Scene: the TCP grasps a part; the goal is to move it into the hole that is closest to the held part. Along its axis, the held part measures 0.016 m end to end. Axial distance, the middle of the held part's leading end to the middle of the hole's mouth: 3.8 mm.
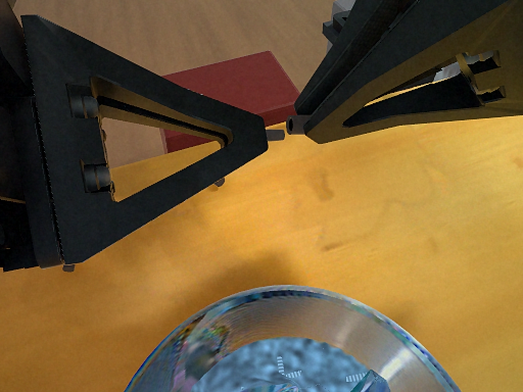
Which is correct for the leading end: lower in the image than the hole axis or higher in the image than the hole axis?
lower
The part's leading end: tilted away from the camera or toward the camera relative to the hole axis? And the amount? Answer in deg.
0°
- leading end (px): (282, 134)
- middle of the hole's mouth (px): (289, 125)
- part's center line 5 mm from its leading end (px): (271, 135)
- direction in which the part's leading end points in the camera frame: [0.95, -0.09, 0.31]
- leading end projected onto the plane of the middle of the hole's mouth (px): (291, 134)
